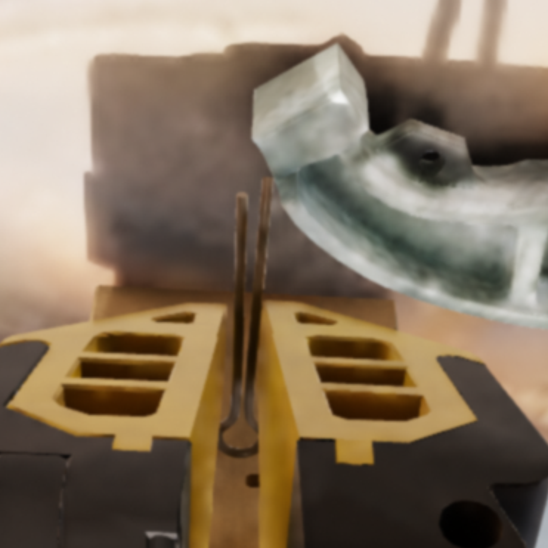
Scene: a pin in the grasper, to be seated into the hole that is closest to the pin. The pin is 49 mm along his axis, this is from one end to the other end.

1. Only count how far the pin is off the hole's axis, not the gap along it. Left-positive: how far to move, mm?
-6 mm

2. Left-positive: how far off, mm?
6 mm

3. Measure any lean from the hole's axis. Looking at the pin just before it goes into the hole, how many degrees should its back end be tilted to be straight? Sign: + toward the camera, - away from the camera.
+2°

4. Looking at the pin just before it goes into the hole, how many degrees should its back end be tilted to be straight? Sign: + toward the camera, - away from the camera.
+2°
